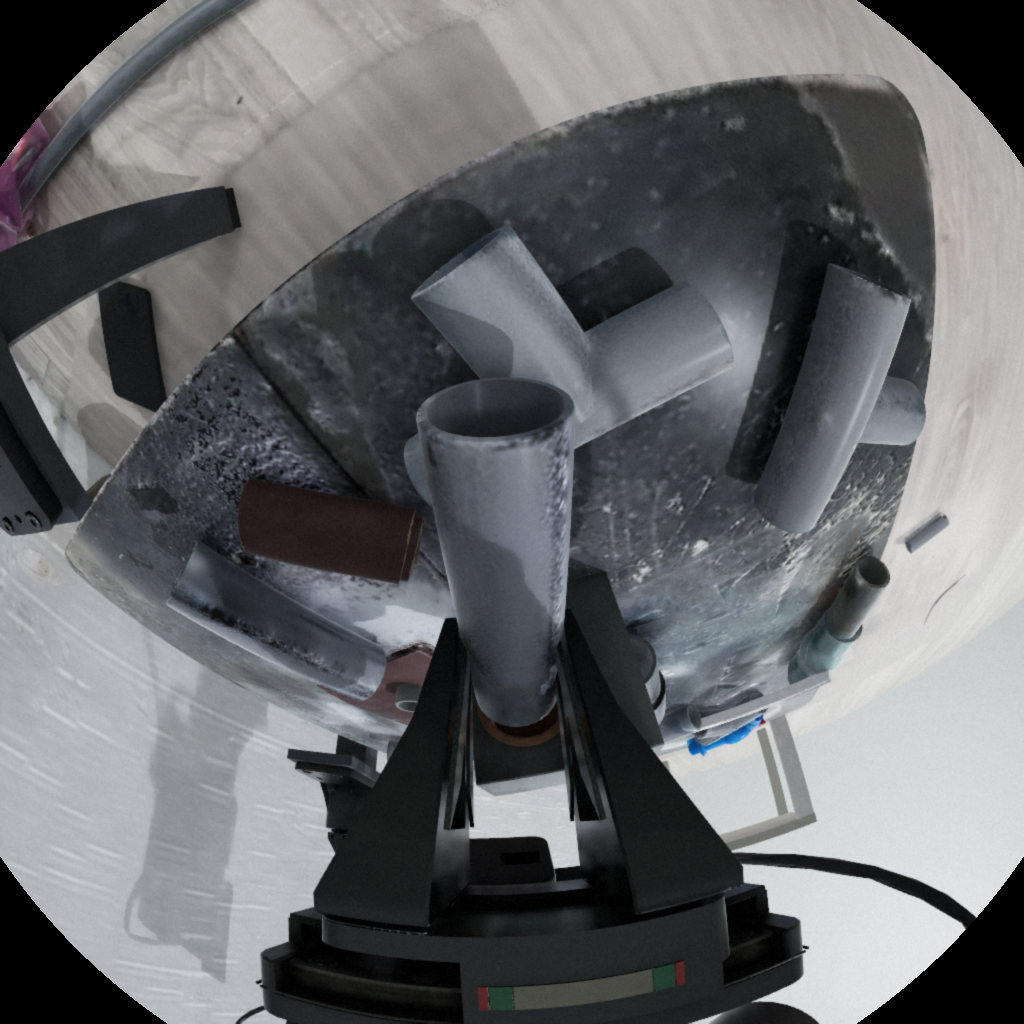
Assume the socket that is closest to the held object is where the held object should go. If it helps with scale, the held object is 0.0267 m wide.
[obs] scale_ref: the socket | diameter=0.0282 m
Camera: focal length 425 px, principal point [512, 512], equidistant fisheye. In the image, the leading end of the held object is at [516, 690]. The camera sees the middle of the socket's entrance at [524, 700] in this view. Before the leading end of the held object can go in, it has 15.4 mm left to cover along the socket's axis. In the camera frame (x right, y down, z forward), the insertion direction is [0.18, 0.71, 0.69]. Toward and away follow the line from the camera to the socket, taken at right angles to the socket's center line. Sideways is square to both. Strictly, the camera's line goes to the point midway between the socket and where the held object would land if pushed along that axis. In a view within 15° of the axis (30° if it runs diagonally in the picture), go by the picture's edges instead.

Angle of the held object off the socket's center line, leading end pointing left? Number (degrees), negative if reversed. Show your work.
Leading end at [516, 690]
50 mm back along its center line: [509, 591]
If it were straight, that would be at [480, 610]
The difference has a component of 34.1 px right
At about 4.31 px/mm, that's 34.1 / 4.31 = 7.9 mm
Its rear end leans asin(7.9 / 50) = 9° that way, so its leading end points left
Final answer: 9
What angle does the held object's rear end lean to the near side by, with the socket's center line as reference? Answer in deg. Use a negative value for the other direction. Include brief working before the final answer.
Leading end at [516, 690]
50 mm back along its center line: [509, 591]
If it were straight, that would be at [480, 610]
The difference has a component of 8.0 px to the far side
At about 3.48 px/mm, that's 8.0 / 3.48 = 2.3 mm
Its rear end leans asin(2.3 / 50) = 3° that way, so its leading end points to the near side
Final answer: -3
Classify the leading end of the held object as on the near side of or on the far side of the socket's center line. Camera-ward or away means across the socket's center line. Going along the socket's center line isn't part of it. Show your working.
Leading end at [516, 690], socket at [524, 700]
Gap along the axis ≈ 15.4 mm
Pushed straight in, it lands at [523, 705]
Its miss has a component of 4.3 px to the near side
Scale that way ≈ 2.54 px/mm
Offset = 4.3 / 2.54 = 1.7 mm
Final answer: near side
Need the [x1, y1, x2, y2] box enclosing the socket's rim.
[486, 666, 564, 737]
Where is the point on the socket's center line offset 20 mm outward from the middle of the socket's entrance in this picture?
[515, 679]
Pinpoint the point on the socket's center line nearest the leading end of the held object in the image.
[517, 684]
